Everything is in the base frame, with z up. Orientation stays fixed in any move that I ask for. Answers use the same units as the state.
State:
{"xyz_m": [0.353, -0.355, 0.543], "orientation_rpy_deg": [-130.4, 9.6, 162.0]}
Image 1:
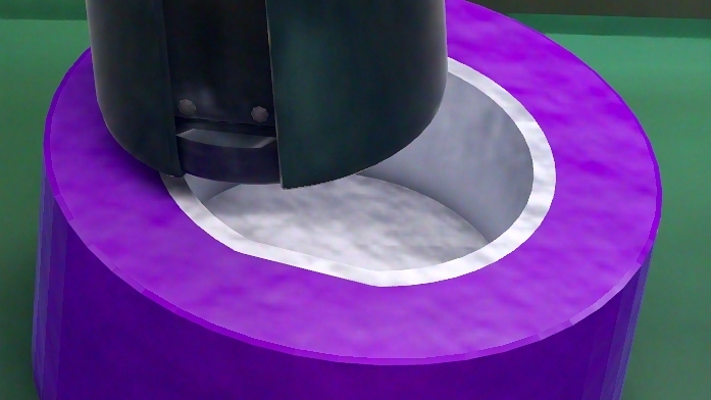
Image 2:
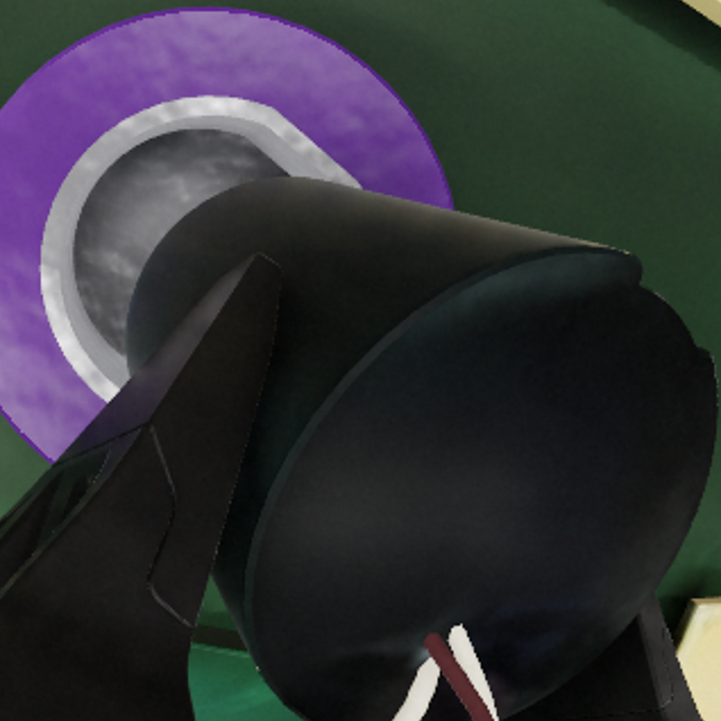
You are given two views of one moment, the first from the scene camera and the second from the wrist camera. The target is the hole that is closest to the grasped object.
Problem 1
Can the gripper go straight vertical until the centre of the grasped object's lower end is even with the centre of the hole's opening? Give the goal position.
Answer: [0.353, -0.355, 0.533]
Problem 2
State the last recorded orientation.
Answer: [-130.4, 9.6, 162.0]
